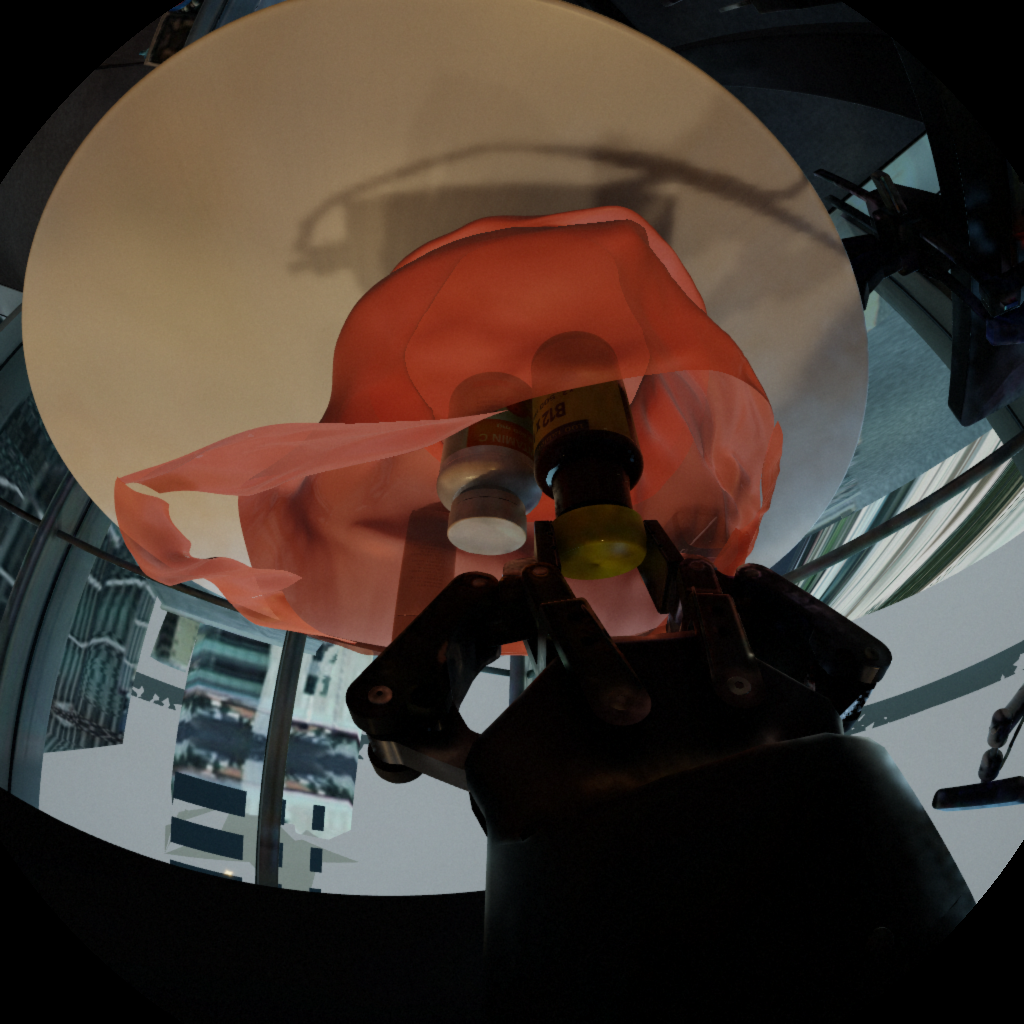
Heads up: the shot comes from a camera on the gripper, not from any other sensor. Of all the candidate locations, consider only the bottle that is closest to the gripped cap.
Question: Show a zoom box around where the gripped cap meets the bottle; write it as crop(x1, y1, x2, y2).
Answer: crop(520, 430, 670, 580)
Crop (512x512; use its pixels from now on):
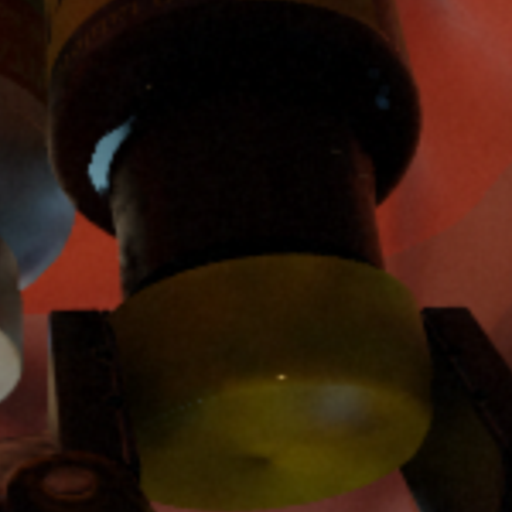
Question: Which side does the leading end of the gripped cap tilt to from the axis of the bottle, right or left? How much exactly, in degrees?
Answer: left, 1.6°
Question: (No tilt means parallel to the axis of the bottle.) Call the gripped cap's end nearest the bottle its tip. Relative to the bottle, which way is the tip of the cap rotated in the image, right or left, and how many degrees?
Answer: Left, 1.6 degrees
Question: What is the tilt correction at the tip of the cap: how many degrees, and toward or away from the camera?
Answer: 2.6° away from the camera
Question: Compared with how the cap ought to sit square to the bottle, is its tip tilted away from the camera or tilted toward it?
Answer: Toward it
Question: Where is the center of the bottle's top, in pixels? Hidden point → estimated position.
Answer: (256, 313)
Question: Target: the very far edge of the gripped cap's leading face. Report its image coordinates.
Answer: (262, 410)
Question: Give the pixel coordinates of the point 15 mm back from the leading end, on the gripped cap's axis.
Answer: (270, 457)
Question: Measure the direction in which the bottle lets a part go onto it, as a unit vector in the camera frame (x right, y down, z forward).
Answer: [0.01, -0.84, 0.54]
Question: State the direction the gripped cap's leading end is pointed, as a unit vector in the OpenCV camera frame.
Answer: [-0.02, -0.86, 0.51]
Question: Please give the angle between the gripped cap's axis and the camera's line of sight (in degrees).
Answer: 62.8°
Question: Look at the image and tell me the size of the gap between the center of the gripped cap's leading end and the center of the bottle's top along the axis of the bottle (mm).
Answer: 4.0 mm
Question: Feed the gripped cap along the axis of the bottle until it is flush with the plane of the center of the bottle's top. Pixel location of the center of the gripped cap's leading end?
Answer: (253, 313)
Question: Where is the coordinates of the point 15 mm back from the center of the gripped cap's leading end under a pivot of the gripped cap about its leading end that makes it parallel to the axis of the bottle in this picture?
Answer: (267, 455)
